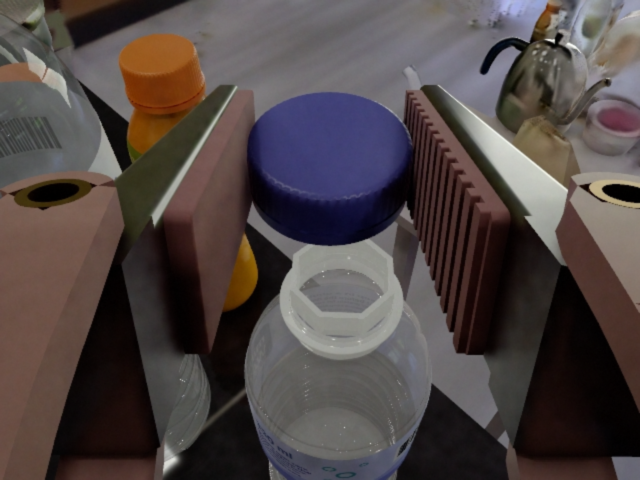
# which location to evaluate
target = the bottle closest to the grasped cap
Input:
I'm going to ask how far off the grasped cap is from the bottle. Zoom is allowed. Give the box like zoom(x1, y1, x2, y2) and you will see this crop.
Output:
zoom(220, 100, 490, 370)
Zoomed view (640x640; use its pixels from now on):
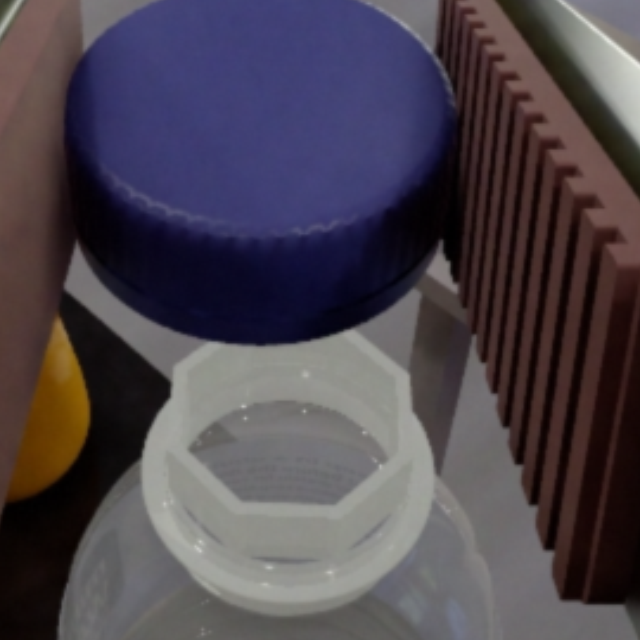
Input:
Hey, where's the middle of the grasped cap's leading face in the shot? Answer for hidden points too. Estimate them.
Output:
(258, 200)
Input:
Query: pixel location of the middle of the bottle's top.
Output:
(290, 410)
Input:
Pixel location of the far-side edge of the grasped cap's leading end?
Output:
(263, 80)
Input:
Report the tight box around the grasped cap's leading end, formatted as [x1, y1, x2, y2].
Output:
[72, 81, 444, 345]
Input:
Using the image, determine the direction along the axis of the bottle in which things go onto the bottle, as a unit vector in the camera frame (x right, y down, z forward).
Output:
[0.00, 0.62, 0.78]
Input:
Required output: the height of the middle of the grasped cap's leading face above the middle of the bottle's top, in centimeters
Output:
2.69 cm
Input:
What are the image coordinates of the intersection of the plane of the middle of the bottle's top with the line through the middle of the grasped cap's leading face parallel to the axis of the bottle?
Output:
(255, 388)
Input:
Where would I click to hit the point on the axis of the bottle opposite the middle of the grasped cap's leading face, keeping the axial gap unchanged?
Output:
(300, 224)
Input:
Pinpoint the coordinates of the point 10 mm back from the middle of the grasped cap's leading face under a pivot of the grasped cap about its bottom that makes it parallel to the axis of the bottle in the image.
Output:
(259, 110)
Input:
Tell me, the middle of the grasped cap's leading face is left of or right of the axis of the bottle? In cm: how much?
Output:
left, 0.36 cm
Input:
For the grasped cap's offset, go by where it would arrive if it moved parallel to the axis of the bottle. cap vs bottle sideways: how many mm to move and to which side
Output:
3.6 mm, right
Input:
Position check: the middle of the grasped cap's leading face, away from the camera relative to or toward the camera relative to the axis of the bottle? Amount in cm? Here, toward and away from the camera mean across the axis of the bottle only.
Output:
away, 0.26 cm
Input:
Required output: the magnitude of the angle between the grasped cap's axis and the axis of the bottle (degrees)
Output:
0.6°
